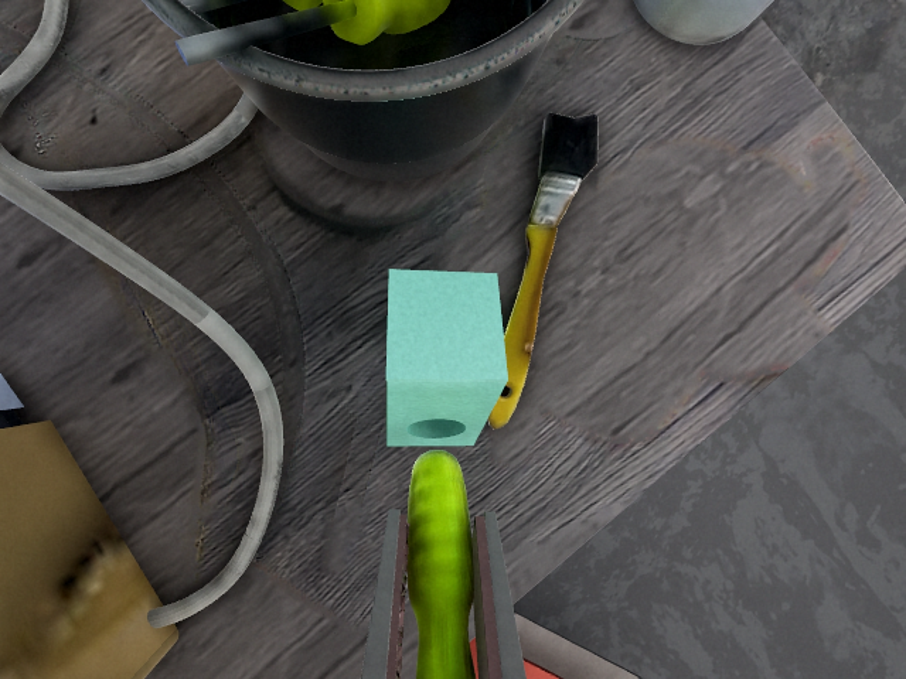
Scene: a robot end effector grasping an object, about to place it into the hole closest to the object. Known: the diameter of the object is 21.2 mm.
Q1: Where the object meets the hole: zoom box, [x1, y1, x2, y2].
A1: [240, 359, 560, 679]
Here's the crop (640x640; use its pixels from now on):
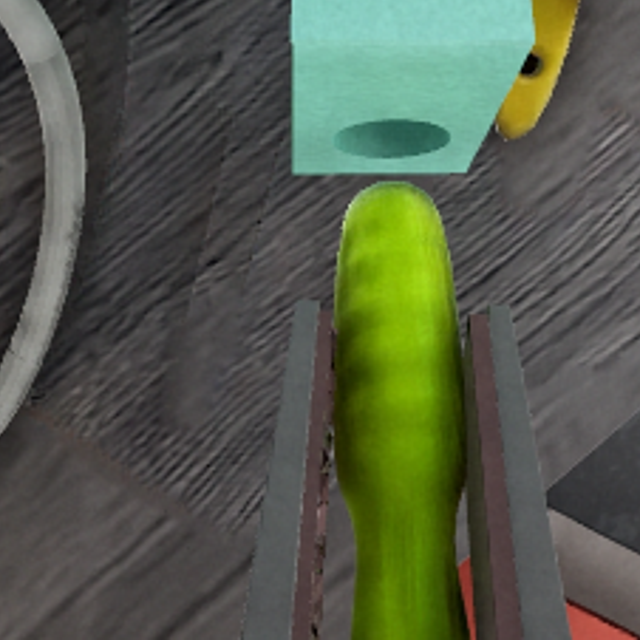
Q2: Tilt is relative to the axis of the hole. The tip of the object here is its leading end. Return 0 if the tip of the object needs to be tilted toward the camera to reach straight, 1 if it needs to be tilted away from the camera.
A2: 0
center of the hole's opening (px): (391, 140)
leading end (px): (390, 193)
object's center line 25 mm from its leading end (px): (396, 327)
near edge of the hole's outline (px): (391, 119)
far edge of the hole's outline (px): (391, 158)
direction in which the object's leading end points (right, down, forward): [-0.06, -0.72, 0.69]
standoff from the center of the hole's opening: 11 mm
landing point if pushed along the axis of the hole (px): (389, 134)
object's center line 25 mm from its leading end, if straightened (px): (394, 338)
